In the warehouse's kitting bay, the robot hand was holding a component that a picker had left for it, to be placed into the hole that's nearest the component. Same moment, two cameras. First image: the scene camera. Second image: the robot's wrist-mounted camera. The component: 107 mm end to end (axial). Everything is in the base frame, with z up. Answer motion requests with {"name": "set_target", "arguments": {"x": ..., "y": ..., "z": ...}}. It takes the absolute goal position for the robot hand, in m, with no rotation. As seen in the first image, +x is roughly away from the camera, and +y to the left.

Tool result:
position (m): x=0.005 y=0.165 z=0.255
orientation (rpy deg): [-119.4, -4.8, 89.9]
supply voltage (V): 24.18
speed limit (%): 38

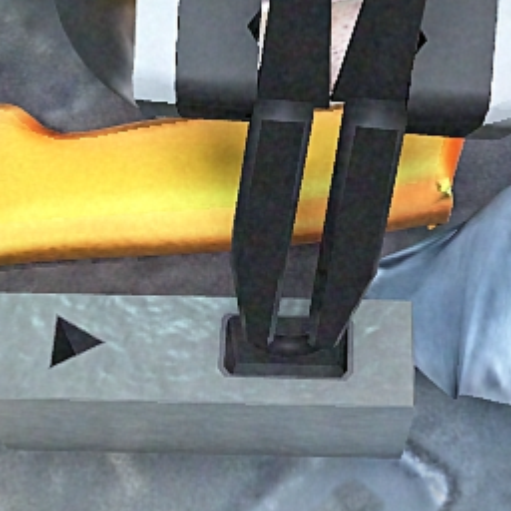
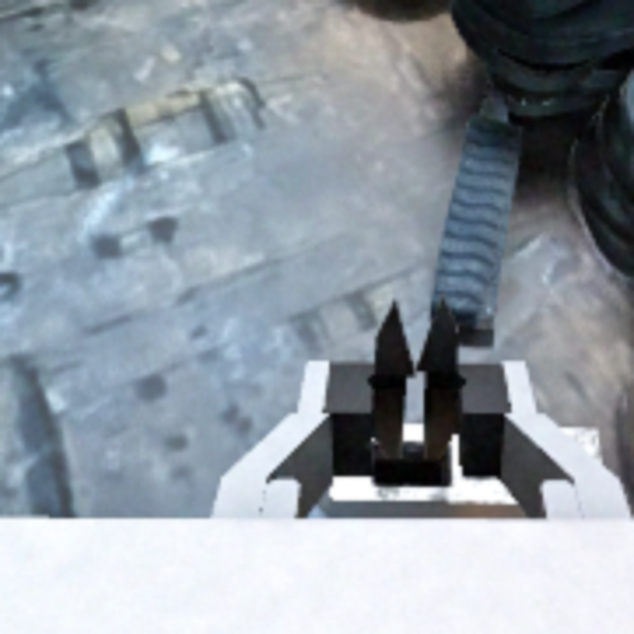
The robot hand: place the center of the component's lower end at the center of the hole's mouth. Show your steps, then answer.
Now at x=0.005 y=0.165 z=0.255
Move by x=0.002 y=0.000 z=-0.003
x: 0.005 + 0.002 = 0.007
y: 0.165 + 0.000 = 0.165
z: 0.255 - 0.003 = 0.252
Answer: {"name": "set_target", "arguments": {"x": 0.007, "y": 0.165, "z": 0.252}}
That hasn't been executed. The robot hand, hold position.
{"name": "set_target", "arguments": {"x": 0.005, "y": 0.165, "z": 0.255}}
